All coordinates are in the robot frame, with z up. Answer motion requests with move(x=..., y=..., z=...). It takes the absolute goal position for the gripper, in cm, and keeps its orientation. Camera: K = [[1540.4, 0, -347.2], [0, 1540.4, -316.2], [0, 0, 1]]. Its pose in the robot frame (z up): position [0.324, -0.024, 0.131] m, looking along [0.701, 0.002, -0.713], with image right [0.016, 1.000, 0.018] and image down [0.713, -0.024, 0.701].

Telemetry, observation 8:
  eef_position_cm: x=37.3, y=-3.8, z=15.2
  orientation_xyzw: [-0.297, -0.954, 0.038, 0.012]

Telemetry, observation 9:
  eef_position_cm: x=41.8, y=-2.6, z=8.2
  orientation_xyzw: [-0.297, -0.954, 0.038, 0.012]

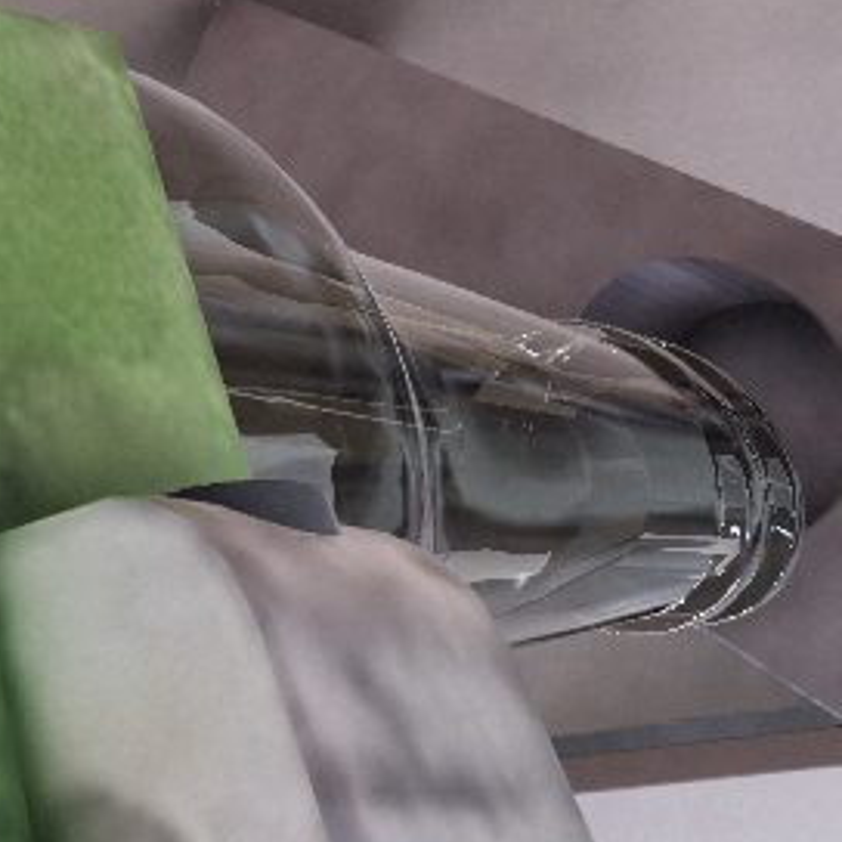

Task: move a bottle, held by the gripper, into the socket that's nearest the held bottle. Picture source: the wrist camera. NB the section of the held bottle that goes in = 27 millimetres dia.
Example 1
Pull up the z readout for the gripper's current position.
8.2

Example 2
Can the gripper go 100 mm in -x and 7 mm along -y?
move(x=31.8, y=-3.3, z=8.2)

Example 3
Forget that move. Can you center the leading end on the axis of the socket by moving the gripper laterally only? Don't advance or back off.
move(x=41.4, y=-2.3, z=7.5)
